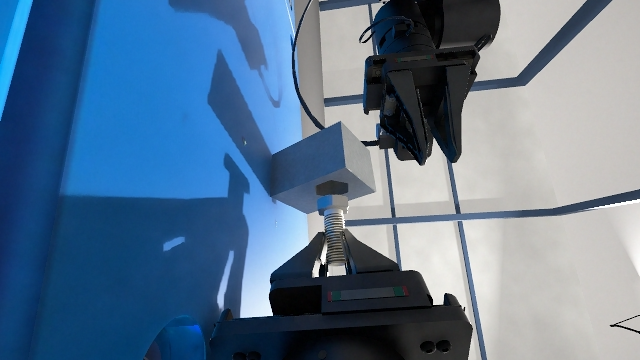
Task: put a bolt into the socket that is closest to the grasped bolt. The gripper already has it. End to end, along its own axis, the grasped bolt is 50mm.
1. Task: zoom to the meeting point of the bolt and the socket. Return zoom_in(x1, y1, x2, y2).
zoom_in(240, 170, 390, 320)
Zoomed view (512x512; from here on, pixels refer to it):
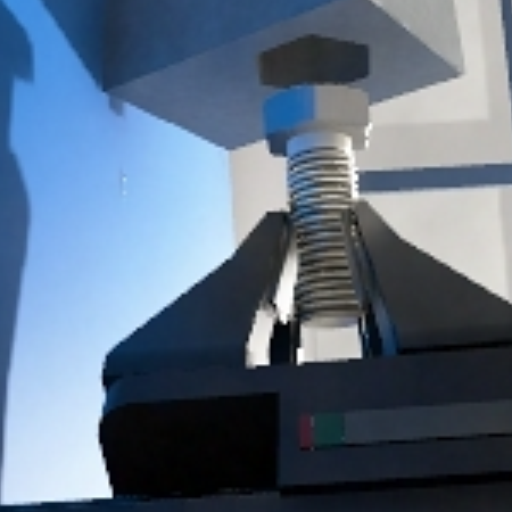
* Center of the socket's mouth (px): (313, 65)
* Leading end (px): (316, 102)
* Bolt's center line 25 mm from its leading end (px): (323, 206)
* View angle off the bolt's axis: 66°
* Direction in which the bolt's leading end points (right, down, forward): [-0.04, -0.88, 0.47]
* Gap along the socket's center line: 11.0 mm
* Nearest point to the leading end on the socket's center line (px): (316, 107)
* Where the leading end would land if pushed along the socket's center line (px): (312, 61)
